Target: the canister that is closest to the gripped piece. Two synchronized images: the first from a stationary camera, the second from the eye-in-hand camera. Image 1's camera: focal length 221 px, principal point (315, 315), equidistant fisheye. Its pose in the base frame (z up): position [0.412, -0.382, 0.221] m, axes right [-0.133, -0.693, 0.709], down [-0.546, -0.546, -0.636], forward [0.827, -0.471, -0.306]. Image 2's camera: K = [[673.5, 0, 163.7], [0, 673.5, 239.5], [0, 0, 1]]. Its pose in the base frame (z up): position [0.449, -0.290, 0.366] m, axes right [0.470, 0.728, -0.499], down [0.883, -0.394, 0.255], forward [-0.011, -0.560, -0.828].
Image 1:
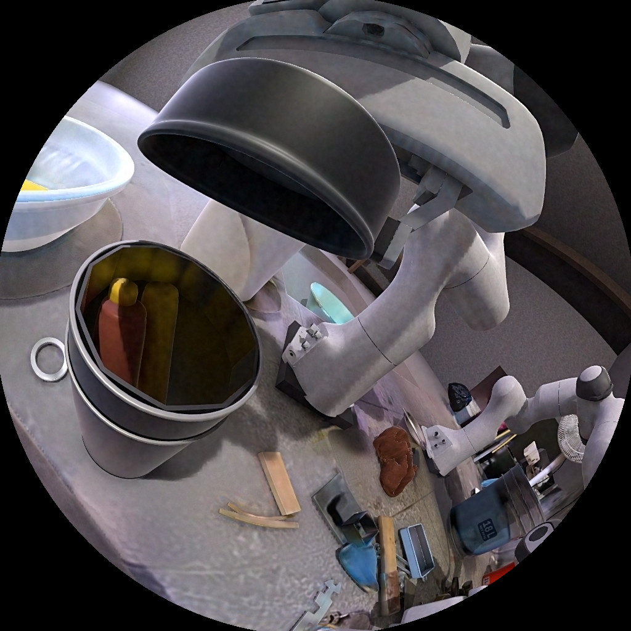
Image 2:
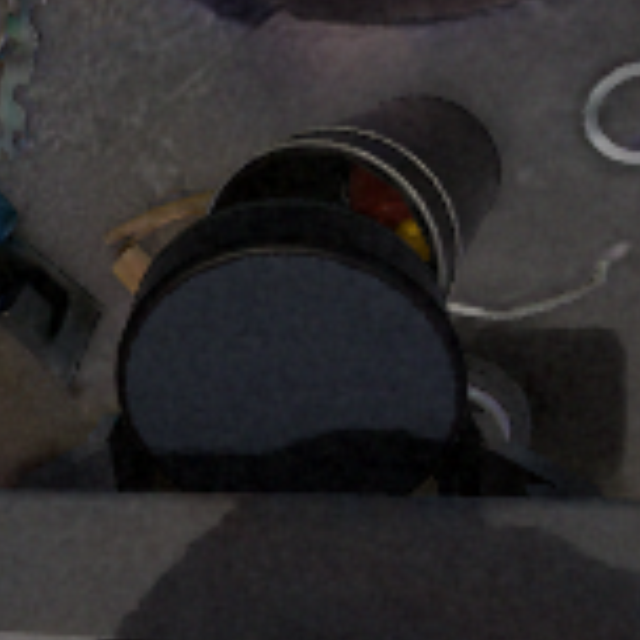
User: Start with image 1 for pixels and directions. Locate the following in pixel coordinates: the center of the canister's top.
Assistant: (179, 309)
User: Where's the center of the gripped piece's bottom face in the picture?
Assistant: (250, 203)
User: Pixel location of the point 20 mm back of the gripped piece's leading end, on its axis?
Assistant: (280, 155)
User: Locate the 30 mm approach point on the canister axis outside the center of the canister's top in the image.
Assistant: (223, 242)
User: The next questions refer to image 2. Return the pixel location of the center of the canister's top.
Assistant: (309, 265)
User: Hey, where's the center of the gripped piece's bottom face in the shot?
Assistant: (284, 344)
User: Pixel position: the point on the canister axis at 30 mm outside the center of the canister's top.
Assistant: (275, 295)
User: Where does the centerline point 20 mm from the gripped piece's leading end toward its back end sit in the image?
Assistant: (283, 391)
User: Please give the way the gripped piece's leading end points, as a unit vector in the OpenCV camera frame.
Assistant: [0.16, -0.40, 0.90]
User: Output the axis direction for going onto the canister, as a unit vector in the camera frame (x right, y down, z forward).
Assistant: [0.50, -0.26, 0.83]
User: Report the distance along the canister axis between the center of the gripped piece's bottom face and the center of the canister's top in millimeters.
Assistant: 42.3 mm
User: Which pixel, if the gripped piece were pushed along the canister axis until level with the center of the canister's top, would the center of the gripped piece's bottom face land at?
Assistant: (331, 293)
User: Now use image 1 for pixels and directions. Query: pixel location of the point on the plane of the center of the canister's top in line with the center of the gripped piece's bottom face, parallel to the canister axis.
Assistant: (185, 291)
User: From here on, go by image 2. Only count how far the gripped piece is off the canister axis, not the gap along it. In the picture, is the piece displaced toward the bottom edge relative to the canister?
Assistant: Yes
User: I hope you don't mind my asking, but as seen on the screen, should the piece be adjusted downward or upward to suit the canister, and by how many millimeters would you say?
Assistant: Upward, 8.1 mm
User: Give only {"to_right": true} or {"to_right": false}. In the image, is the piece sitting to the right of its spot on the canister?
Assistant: {"to_right": true}
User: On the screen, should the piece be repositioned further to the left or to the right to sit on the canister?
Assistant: It should be repositioned further to the left.
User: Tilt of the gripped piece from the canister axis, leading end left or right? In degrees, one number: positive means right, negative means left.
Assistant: -20
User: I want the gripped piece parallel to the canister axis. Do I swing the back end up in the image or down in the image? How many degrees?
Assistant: Up, 7°
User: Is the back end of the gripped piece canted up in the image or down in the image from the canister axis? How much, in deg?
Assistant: Down, 7°
